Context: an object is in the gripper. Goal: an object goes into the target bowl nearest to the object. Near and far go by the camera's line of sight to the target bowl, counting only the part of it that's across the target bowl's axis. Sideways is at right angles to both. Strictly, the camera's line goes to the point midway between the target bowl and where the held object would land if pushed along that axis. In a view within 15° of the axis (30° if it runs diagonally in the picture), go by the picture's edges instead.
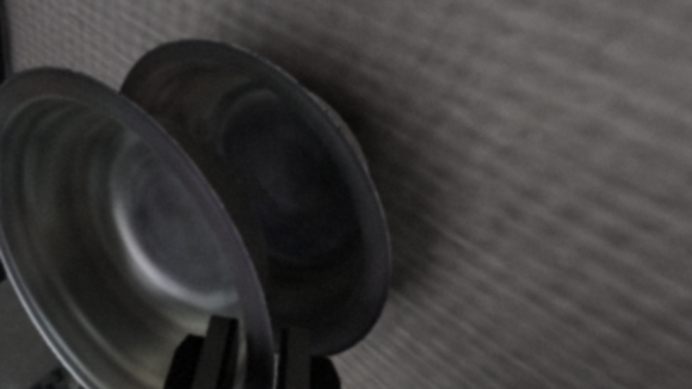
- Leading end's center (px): (180, 221)
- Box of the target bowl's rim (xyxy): [123, 61, 366, 342]
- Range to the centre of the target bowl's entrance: 17.3 cm
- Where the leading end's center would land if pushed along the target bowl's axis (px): (200, 208)
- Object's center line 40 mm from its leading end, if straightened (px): (98, 275)
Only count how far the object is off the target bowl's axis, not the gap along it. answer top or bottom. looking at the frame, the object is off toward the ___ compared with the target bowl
top
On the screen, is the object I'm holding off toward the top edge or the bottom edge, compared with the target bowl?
top
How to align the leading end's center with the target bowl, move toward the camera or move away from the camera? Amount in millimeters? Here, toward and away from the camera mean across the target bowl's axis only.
Toward, 9.3 mm
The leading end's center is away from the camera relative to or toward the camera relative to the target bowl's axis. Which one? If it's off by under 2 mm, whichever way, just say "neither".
Away
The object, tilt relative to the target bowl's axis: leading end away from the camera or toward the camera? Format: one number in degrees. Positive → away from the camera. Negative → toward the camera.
9
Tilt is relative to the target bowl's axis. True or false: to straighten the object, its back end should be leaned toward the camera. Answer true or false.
false
